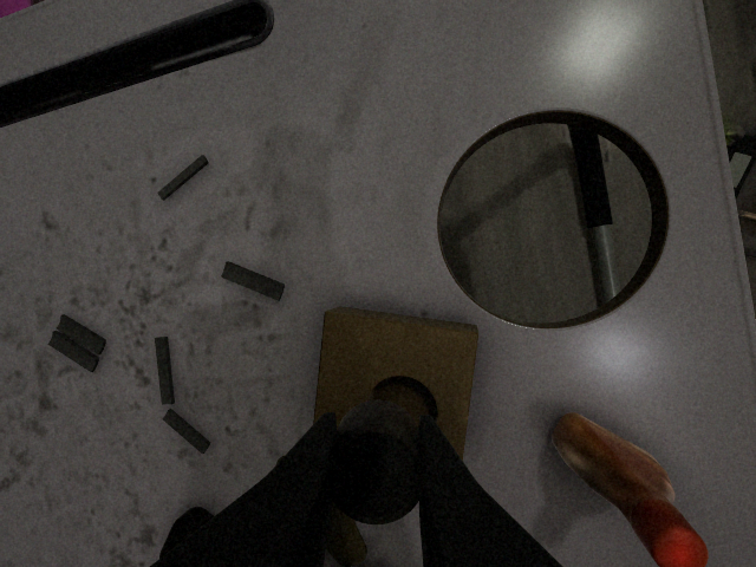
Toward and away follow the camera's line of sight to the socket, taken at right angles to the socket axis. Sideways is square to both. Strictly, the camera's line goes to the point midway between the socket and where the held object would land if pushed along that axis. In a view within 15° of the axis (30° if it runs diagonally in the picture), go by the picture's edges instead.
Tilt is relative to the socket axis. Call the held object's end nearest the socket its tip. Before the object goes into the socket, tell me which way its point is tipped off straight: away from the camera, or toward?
Away

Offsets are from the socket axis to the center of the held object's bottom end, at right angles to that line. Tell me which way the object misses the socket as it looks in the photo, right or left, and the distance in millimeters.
Left, 2.8 millimeters

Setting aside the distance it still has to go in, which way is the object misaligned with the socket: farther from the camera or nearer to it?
Nearer

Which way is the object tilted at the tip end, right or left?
Left

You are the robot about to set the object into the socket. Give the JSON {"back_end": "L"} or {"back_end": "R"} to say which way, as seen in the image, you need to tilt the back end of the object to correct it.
{"back_end": "L"}
